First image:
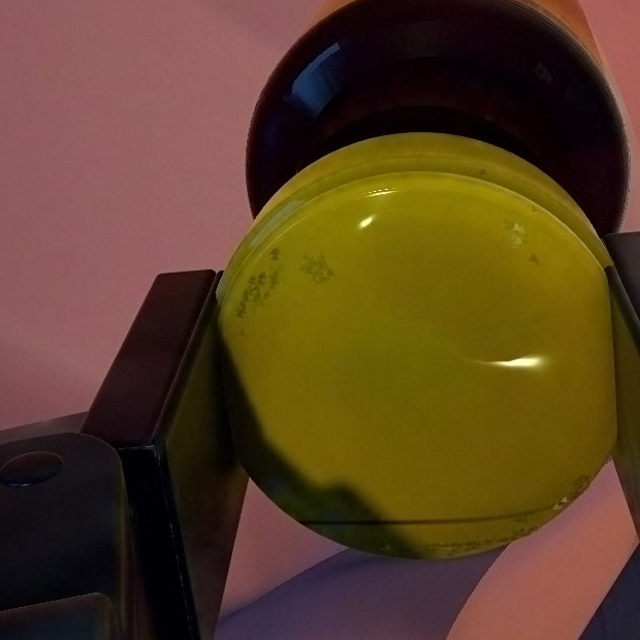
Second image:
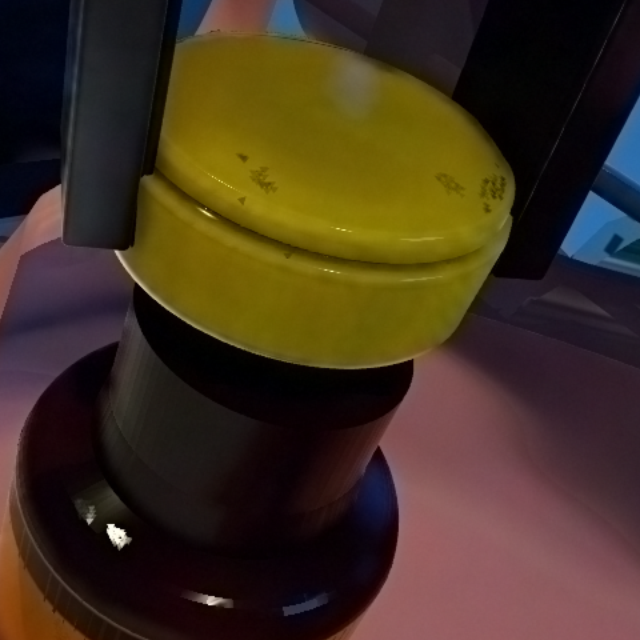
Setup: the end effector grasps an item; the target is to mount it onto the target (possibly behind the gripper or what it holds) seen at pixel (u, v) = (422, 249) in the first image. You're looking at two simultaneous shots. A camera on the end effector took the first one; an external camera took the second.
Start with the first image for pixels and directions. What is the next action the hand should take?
Tilt the item's rear end 3° left, pivoting on its leading end. Move the item 5.1 mm towards the camera. Then guide it straight on.

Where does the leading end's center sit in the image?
(420, 321)

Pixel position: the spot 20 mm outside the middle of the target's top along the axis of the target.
(410, 324)

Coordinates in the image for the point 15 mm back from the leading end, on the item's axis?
(419, 384)

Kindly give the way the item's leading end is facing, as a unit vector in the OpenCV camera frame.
[0.06, -0.33, 0.94]

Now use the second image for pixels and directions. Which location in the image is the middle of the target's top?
(277, 320)

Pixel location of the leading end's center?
(292, 236)

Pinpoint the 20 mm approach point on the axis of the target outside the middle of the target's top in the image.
(340, 164)

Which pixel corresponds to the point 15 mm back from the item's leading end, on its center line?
(331, 114)

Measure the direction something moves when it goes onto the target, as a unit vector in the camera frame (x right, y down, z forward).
[-0.30, 0.76, 0.58]

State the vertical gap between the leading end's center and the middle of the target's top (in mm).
7.6 mm

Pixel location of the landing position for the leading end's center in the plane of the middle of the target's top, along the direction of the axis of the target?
(271, 290)

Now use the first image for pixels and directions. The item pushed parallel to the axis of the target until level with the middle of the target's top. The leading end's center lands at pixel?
(424, 293)

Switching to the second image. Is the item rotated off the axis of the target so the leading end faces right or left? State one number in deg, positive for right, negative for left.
3

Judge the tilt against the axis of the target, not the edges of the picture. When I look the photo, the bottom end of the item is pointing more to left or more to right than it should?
right
